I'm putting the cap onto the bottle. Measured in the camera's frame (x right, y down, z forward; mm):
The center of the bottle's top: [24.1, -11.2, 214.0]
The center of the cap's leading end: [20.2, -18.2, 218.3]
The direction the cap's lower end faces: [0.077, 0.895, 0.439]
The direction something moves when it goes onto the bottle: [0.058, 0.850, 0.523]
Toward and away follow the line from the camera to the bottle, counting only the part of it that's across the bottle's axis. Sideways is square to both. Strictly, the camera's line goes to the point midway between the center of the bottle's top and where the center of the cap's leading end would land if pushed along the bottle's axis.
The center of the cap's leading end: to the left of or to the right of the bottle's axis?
Left
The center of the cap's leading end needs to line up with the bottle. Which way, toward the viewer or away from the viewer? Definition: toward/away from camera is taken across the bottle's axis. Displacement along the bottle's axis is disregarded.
Toward
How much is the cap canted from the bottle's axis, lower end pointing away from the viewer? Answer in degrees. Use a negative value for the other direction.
-5
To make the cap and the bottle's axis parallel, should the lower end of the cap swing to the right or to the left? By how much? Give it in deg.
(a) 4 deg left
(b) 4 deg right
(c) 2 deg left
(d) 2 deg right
c
